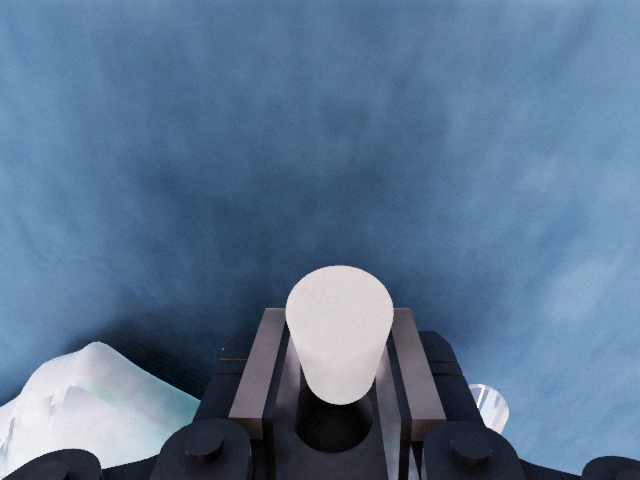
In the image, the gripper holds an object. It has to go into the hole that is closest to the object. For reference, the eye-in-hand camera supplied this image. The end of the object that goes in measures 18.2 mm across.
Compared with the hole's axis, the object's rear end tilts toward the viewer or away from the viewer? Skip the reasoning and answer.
toward

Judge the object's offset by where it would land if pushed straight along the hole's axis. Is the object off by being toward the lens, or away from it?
Toward the lens, 2 mm.

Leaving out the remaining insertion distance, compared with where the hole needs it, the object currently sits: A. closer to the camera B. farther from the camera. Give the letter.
A

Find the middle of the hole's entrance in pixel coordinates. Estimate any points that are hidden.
(332, 412)

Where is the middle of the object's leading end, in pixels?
(339, 371)

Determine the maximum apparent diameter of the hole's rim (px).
82 px

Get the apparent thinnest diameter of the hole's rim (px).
75 px

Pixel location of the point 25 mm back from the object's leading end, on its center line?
(339, 313)

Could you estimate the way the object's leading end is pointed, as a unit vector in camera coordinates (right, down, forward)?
[0.04, 0.65, 0.76]

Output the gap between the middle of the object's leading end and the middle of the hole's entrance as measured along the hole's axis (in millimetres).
20 mm

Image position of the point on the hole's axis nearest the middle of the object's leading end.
(330, 365)

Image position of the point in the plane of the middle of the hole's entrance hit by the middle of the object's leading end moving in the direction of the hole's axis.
(340, 418)
